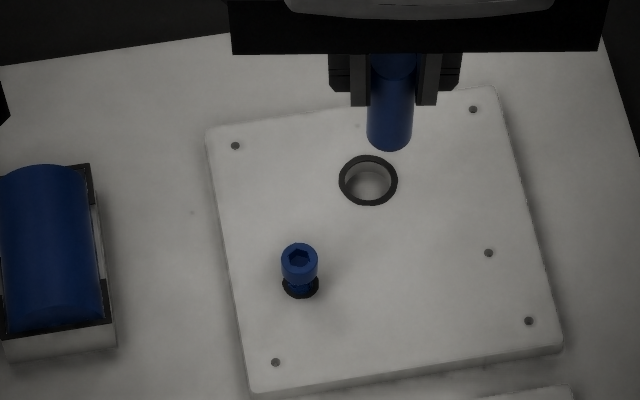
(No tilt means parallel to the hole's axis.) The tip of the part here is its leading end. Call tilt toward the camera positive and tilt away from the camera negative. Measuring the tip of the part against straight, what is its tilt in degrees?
-4°
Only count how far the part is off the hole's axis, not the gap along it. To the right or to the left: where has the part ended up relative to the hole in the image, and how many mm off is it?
To the right, 6.7 mm
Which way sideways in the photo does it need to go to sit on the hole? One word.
left
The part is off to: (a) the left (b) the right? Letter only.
b
